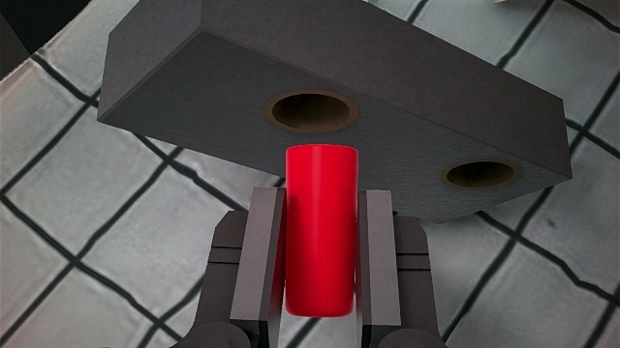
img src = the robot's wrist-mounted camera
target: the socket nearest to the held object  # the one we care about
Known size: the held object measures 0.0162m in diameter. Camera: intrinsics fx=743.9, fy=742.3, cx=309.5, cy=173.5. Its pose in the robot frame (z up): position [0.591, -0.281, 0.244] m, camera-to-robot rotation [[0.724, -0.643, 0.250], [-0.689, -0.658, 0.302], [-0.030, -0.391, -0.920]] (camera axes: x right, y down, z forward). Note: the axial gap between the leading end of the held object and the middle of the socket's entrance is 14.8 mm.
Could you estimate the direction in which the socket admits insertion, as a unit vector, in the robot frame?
[0.70, 0.71, 0.00]
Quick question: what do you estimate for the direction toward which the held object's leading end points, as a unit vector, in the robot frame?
[0.69, 0.68, 0.26]
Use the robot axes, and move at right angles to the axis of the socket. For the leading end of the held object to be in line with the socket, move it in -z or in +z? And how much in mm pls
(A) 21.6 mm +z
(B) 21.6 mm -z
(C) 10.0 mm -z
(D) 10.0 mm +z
C
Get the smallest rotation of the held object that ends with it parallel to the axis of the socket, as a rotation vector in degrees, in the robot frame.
[-11, 10, 1]
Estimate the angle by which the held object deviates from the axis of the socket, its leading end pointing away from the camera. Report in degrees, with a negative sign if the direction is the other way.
-15
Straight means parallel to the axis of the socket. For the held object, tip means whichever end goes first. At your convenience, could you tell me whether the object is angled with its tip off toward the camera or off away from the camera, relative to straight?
Toward
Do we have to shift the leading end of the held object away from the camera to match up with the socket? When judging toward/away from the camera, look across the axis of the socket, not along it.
Yes
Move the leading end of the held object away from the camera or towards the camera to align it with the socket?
Away
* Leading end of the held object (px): (322, 150)
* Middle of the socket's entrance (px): (311, 112)
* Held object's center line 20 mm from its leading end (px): (320, 239)
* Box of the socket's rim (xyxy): [272, 93, 350, 130]
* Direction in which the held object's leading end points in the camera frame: [0.02, -0.99, 0.14]
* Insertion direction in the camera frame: [0.02, -0.92, 0.39]
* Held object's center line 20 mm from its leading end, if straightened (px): (321, 235)
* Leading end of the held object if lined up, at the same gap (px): (309, 168)
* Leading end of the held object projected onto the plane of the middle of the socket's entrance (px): (323, 92)
